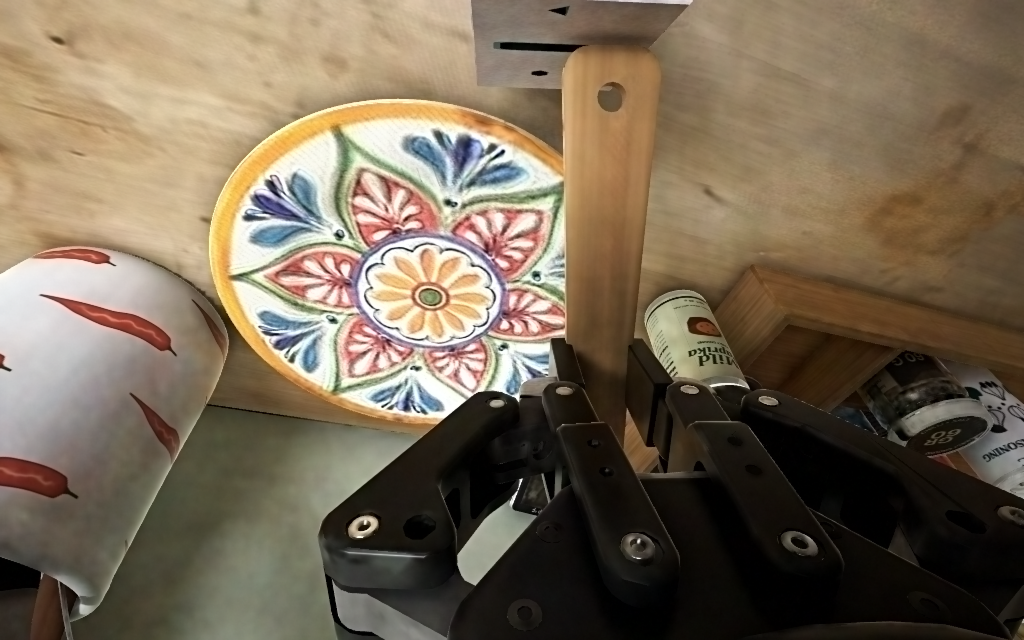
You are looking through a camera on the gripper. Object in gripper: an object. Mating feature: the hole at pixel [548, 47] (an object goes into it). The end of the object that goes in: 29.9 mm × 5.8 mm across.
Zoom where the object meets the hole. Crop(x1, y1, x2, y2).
crop(300, 0, 840, 540)
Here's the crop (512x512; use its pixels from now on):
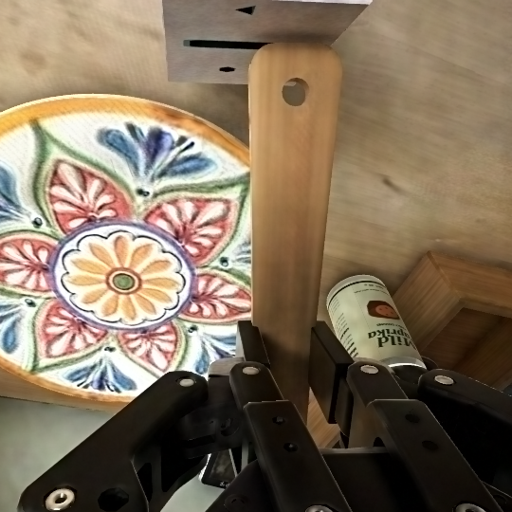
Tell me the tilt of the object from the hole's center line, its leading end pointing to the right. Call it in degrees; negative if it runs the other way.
0
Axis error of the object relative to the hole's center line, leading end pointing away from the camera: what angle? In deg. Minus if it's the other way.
-3
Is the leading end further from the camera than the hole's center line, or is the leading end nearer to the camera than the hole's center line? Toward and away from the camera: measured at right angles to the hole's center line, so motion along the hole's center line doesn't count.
Nearer
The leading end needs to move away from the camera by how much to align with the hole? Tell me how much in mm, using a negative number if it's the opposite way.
+5.2
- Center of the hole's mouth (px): (235, 45)
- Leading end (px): (296, 45)
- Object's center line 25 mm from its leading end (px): (291, 128)
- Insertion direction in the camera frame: [0.02, -0.98, -0.21]
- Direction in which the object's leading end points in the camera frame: [0.01, -0.97, -0.25]
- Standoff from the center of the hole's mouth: 2.1 mm
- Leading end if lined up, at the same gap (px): (235, 51)
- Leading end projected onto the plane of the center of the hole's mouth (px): (296, 38)
